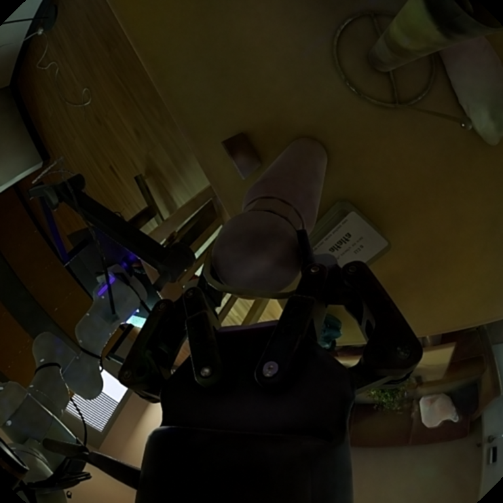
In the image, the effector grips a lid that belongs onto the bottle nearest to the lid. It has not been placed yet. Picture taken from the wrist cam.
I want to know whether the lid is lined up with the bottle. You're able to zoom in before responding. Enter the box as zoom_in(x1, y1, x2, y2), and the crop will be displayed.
zoom_in(190, 160, 340, 310)
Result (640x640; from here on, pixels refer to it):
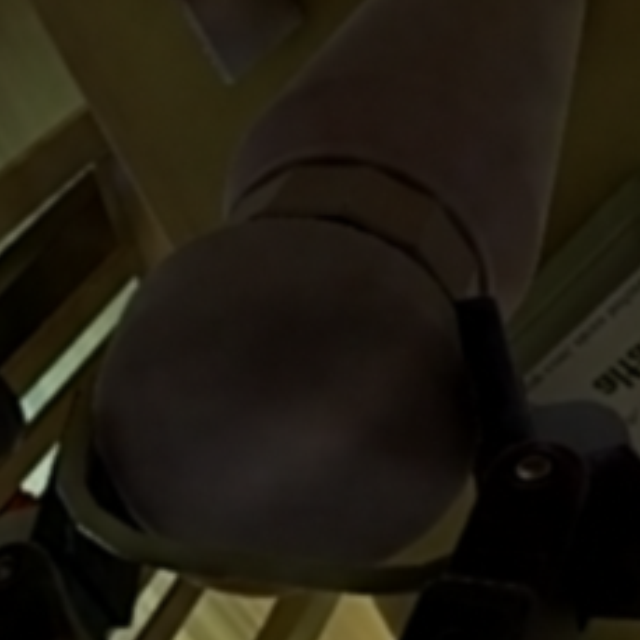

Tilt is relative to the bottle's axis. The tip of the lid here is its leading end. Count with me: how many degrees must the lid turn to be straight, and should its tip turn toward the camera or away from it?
10 degrees, toward the camera.

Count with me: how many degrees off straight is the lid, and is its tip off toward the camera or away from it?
10 degrees, away from the camera.

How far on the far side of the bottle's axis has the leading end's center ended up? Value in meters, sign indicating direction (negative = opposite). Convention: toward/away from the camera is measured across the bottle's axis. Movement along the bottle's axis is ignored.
-0.0043

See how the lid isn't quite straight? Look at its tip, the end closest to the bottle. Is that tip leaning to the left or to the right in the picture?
Left

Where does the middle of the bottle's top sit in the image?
[323, 334]

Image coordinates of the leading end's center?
[289, 380]

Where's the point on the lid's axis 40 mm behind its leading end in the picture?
[277, 550]

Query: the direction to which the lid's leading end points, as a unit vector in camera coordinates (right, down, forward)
[0.06, -0.57, 0.82]

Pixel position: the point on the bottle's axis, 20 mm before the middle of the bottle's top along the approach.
[290, 400]

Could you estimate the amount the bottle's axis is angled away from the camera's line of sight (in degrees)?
38°

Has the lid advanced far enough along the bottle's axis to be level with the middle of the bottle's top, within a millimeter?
No

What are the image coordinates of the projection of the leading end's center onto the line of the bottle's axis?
[289, 401]

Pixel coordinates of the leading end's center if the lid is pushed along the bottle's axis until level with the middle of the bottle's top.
[324, 313]
